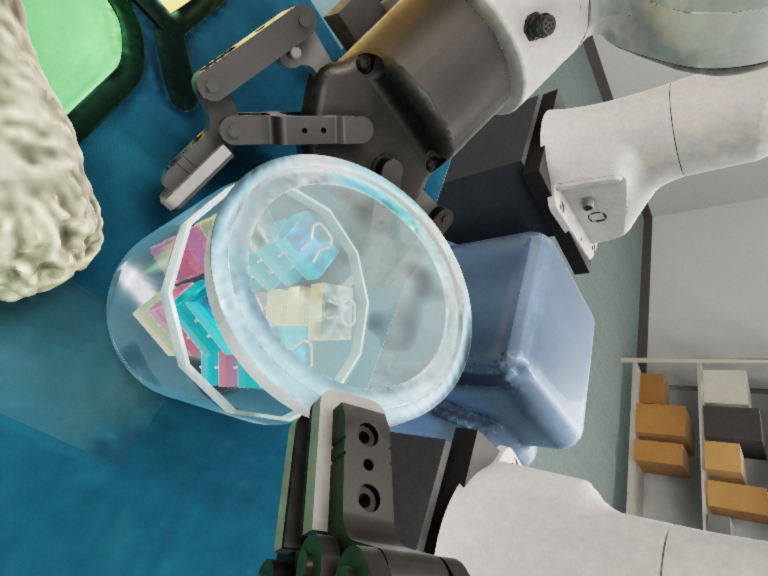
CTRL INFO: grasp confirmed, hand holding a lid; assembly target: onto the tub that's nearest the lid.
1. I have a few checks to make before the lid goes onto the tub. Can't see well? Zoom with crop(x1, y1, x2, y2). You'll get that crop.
crop(110, 90, 530, 510)
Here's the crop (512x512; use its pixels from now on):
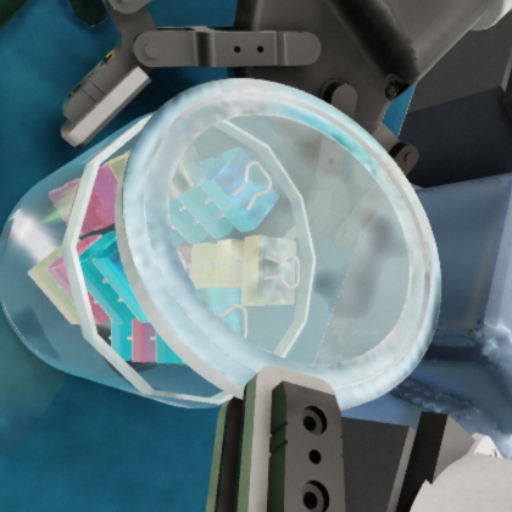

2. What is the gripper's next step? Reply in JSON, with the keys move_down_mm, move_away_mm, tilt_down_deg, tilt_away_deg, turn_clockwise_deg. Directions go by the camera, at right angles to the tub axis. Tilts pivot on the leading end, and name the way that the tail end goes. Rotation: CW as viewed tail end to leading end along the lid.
{"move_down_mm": 2.2, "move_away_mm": -5.1, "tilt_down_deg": 20, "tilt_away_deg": 11, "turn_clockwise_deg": 0}
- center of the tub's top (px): (218, 254)
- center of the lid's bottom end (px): (294, 237)
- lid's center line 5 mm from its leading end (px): (302, 230)
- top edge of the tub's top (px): (198, 109)
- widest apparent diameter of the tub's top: 295 px
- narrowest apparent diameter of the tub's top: 237 px
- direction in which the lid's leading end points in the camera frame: [-0.54, 0.41, 0.73]
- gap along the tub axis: 0.0309 m
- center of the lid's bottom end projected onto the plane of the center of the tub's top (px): (229, 246)
